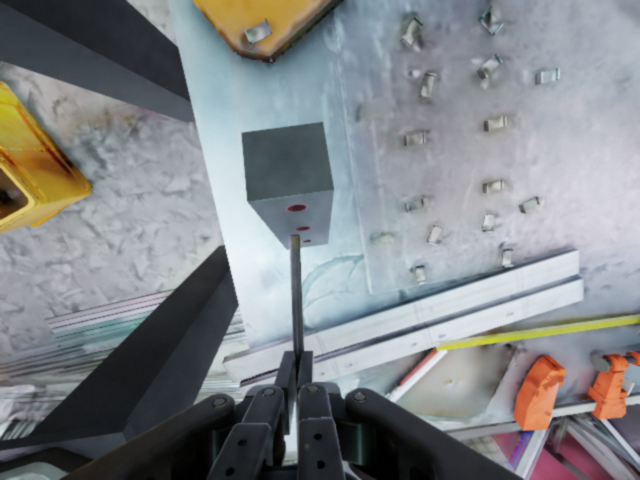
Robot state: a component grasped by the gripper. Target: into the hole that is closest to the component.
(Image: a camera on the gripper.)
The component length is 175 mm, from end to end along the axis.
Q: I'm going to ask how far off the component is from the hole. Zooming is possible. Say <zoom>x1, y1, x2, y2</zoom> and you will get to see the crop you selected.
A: <zoom>250, 190, 350, 290</zoom>
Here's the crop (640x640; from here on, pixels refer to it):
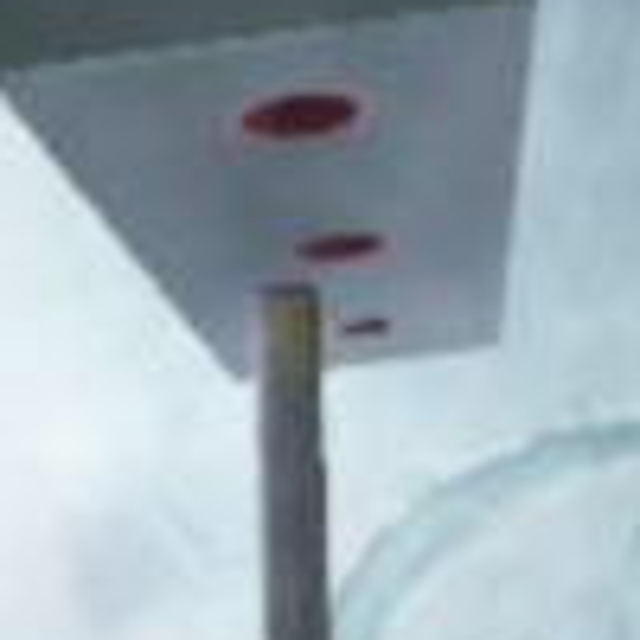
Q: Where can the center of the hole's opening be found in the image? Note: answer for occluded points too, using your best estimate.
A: (339, 247)
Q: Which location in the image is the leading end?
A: (284, 285)
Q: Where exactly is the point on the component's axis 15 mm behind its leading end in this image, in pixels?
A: (291, 454)
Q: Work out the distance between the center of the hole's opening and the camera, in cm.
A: 14.5 cm
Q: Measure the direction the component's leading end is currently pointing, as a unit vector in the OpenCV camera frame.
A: [-0.03, -1.00, -0.03]
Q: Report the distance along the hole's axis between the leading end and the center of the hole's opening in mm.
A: 3 mm
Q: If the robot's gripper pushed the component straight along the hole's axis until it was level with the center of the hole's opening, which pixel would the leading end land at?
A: (281, 253)
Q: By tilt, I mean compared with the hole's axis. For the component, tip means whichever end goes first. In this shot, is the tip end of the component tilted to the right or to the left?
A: It's tilted to the right.
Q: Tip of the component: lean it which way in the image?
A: Left
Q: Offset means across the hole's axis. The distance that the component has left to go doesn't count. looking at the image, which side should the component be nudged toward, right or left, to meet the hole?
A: right
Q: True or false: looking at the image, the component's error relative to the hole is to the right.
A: False
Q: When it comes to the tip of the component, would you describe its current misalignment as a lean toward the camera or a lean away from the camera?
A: Toward
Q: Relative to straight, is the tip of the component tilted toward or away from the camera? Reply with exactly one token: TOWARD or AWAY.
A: TOWARD
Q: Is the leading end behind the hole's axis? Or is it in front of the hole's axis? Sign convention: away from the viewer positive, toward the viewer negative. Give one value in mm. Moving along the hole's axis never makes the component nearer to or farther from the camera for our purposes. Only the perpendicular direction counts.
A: -1
